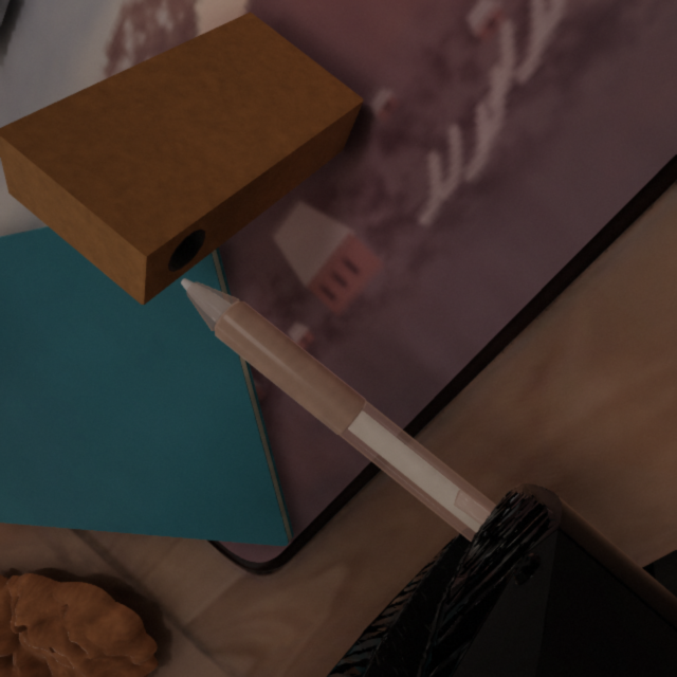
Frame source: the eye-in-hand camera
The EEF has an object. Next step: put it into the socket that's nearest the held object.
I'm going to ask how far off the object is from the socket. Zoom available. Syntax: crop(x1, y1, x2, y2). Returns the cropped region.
crop(100, 150, 330, 380)
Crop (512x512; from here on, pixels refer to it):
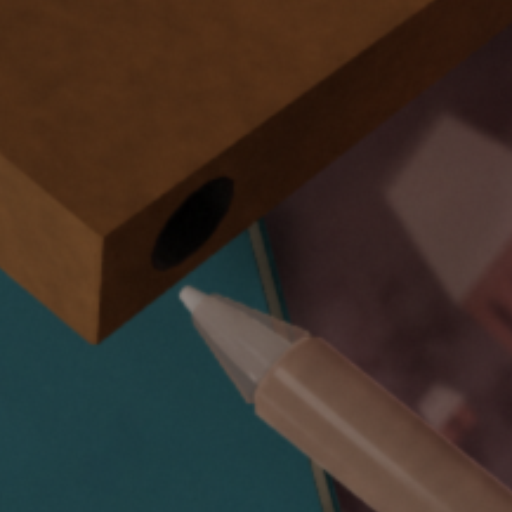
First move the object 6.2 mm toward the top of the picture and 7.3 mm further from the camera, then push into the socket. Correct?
Yes. It's already straight, so go ahead.
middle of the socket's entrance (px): [193, 224]
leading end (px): [183, 291]
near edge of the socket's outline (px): [178, 210]
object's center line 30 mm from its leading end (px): [405, 469]
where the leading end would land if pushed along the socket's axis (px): [135, 251]
